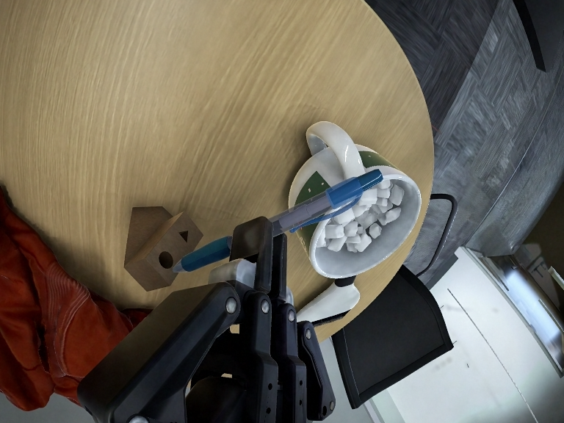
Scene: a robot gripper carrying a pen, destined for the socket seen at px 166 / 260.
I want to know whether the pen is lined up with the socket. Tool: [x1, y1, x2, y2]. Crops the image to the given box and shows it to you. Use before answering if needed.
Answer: [120, 210, 220, 310]
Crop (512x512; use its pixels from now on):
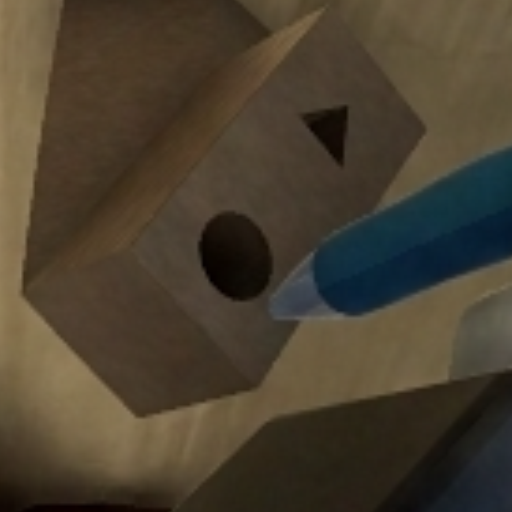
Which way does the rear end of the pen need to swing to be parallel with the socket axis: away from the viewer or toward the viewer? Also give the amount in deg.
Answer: 4° toward
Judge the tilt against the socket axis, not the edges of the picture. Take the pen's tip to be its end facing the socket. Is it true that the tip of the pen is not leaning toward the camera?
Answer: No
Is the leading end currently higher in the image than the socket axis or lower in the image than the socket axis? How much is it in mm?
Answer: 8 mm lower
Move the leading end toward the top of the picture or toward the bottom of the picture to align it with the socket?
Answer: up
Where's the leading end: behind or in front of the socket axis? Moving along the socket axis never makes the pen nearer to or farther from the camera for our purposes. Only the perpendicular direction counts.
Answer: in front
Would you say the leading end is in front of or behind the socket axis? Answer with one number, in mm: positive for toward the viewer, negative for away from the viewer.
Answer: +6
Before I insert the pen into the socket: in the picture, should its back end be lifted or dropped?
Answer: Dropped
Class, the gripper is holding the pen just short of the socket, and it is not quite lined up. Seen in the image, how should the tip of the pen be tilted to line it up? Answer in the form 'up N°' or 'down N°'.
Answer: up 4°
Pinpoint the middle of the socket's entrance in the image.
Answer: (236, 256)
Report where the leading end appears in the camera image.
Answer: (270, 310)
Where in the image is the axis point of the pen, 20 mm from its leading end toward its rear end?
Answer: (370, 266)
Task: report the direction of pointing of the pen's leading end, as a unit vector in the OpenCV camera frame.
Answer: [-0.85, 0.40, 0.34]
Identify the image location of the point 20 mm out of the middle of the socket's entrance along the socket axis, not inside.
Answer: (322, 223)
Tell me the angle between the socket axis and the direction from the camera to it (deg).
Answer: 38
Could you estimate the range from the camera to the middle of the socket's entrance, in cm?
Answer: 19.1 cm
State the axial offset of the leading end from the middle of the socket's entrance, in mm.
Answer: 11
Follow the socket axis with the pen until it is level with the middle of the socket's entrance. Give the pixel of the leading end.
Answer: (222, 326)
